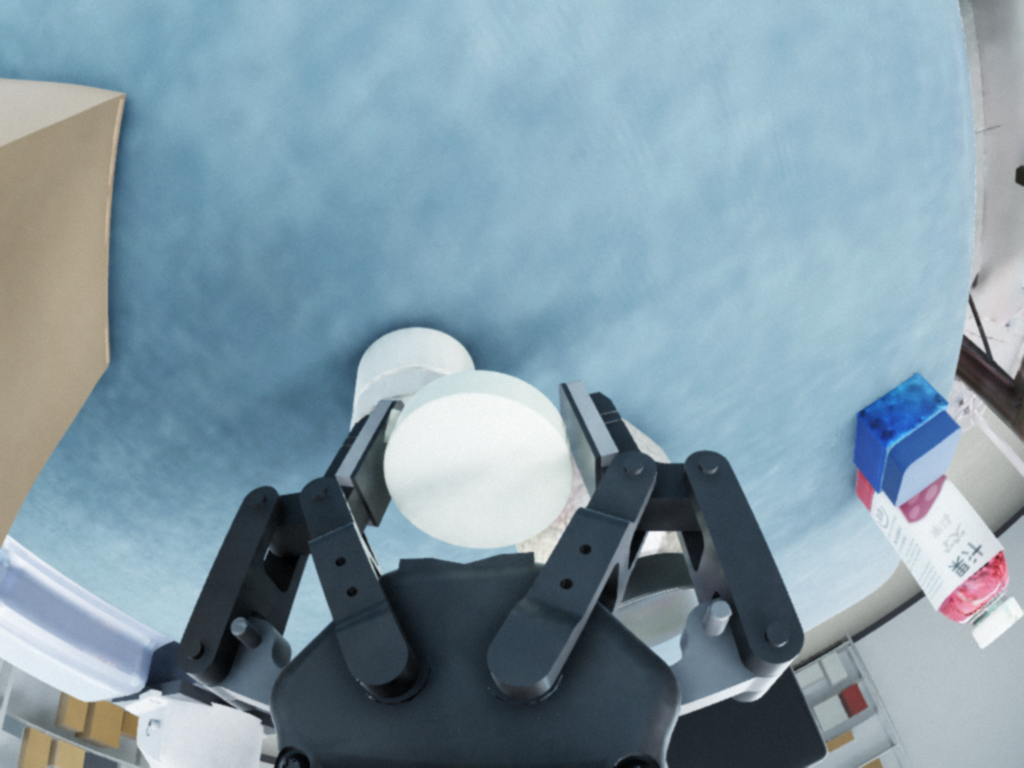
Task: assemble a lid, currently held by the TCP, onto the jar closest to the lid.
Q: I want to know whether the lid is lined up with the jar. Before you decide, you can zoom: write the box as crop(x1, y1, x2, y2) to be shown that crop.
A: crop(240, 100, 700, 560)
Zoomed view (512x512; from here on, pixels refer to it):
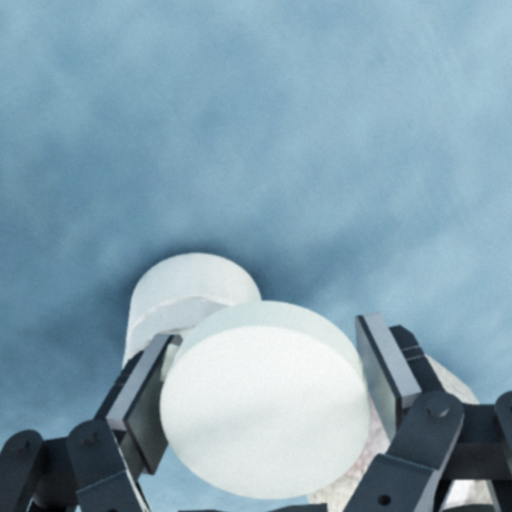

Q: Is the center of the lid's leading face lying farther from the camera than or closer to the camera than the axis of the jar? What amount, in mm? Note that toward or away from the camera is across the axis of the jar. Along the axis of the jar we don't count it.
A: Closer, 21 mm

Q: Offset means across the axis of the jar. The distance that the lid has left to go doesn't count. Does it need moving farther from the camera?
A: Yes.

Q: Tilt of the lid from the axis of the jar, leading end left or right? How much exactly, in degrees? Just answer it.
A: Right, 10 degrees

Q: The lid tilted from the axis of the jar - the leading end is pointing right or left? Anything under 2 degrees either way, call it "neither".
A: Right

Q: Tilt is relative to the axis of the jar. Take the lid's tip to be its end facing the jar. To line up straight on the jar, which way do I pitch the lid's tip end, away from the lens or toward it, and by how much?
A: Toward the lens, 13°

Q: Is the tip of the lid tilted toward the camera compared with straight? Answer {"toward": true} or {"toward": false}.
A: {"toward": false}

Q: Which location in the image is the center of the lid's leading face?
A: [268, 389]

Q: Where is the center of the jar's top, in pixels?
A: [198, 386]

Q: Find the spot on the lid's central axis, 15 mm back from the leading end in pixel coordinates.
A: [264, 421]

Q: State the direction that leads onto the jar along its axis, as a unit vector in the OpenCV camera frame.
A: [-0.17, -0.60, 0.78]

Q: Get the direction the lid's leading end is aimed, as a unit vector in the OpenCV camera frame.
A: [0.02, -0.42, 0.91]

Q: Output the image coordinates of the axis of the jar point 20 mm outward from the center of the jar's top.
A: [201, 431]

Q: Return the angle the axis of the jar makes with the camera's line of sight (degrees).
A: 44 degrees

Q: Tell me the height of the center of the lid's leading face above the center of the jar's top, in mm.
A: 26 mm

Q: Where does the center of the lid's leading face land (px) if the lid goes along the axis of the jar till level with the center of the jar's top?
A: [258, 330]
